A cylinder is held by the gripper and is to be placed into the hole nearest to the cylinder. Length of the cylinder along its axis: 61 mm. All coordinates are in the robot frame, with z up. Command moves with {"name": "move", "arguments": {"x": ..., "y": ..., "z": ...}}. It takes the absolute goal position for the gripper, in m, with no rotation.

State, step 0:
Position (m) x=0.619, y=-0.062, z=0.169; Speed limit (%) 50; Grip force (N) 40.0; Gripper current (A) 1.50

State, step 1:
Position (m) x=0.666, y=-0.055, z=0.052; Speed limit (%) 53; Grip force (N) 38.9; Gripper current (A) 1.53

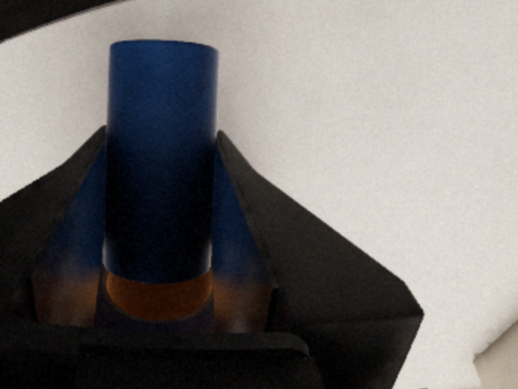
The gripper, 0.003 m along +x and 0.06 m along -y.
{"name": "move", "arguments": {"x": 0.669, "y": -0.115, "z": 0.052}}
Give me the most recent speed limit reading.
53%
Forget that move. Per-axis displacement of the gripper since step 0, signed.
x=0.047, y=0.007, z=-0.117
